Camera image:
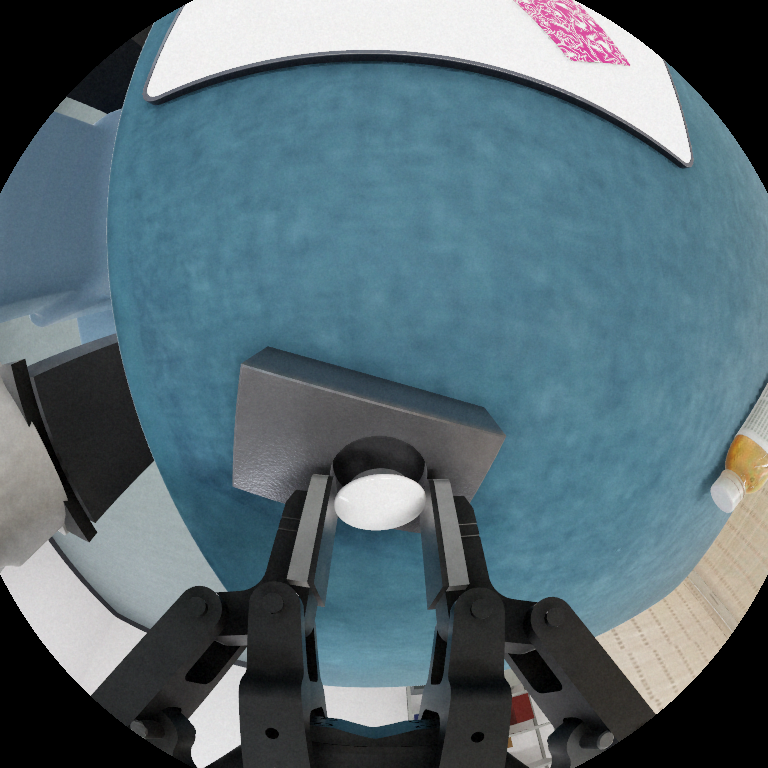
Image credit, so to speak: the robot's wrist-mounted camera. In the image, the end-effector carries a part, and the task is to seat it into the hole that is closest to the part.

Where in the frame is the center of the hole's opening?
[378, 477]

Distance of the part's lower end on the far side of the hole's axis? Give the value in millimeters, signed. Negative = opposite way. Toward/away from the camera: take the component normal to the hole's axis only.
0.6

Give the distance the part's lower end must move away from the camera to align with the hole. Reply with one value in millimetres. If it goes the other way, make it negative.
-0.6

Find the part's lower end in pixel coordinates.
[378, 488]

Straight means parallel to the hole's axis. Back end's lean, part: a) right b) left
a

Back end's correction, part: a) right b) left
b

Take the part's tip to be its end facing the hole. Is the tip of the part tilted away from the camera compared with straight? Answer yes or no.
no

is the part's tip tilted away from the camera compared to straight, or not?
no

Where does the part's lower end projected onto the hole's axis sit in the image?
[378, 486]
